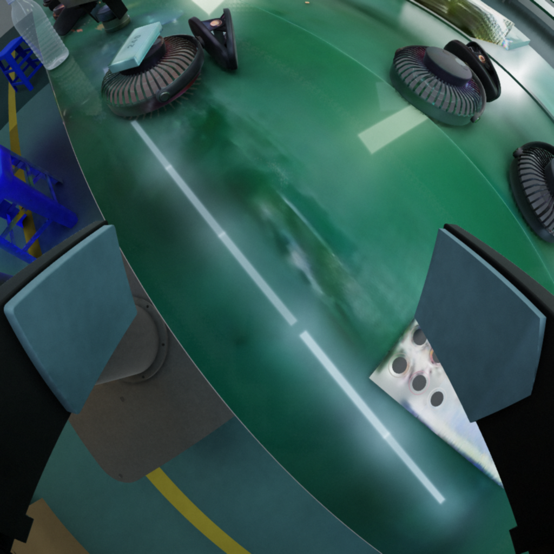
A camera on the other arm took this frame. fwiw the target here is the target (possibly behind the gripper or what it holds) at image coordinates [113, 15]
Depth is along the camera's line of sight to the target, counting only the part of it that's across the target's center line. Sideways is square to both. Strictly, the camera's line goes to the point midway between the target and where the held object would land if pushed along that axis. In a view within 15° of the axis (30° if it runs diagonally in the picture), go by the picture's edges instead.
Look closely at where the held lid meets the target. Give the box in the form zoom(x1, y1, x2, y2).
zoom(70, 0, 170, 100)
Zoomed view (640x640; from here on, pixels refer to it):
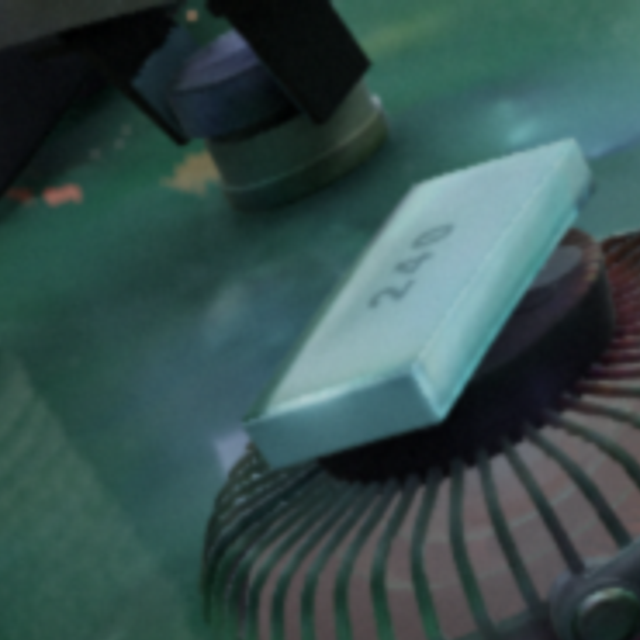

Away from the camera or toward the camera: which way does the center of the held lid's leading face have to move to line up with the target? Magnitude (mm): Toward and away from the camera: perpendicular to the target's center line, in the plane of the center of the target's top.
Can't tell exactly from this view: somewhere between 13.0 mm toward and 7.0 mm away. A closer look or another angle would help.

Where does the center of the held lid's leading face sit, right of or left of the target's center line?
Left

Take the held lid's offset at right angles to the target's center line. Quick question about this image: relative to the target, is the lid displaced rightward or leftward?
It's displaced leftward.

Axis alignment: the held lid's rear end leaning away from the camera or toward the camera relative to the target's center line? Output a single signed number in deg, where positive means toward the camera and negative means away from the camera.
2

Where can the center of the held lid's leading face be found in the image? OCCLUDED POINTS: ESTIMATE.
(266, 88)

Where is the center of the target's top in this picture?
(280, 102)

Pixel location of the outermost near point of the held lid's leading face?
(277, 111)

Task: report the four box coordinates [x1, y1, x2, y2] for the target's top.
[204, 59, 358, 147]

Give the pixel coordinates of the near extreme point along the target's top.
(289, 121)

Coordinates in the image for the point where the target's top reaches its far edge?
(271, 83)

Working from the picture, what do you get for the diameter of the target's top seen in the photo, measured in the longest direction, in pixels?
172

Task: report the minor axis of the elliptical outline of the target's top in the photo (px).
42

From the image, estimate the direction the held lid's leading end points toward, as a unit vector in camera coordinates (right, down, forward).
[-0.02, 0.16, 0.99]

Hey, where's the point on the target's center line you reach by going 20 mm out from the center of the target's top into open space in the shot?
(260, 59)

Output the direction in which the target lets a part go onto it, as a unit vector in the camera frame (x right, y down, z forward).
[0.01, 0.19, 0.98]

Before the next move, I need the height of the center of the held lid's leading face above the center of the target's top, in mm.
8.4

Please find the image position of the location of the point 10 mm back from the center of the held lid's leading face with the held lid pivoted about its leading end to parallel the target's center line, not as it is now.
(256, 67)

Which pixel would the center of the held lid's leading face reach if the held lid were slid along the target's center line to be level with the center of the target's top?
(275, 105)

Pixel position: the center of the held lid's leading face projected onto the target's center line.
(271, 84)
